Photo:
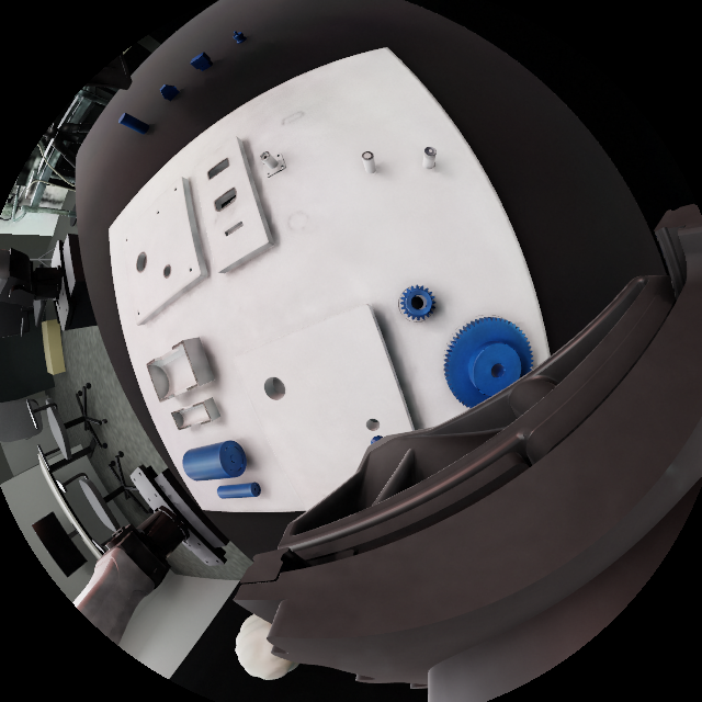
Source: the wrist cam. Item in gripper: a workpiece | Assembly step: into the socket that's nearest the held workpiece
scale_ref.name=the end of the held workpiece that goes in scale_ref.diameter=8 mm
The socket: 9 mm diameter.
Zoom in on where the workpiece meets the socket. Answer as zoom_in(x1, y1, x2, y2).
zoom_in(310, 370, 420, 480)
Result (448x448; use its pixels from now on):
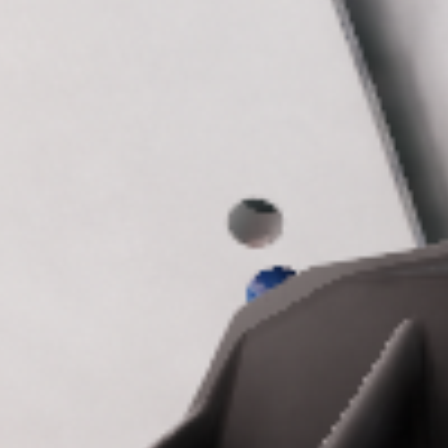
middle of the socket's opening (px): [256, 223]
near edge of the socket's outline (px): [261, 199]
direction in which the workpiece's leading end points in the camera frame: [-0.14, 0.04, 0.99]
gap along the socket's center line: 28.2 mm
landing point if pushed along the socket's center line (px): [290, 205]
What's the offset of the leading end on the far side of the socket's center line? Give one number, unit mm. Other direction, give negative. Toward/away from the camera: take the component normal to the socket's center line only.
-4.5
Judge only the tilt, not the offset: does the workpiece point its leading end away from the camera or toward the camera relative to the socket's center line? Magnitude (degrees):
Can't tell exactly from this view: probably between 4.0° away and 51.0° away. I'd look again from closer, or from another side.
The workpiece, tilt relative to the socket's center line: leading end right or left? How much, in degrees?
Can't tell exactly from this view: somewhere between 58.0° left and 11.0° left. A closer look or another angle would help.
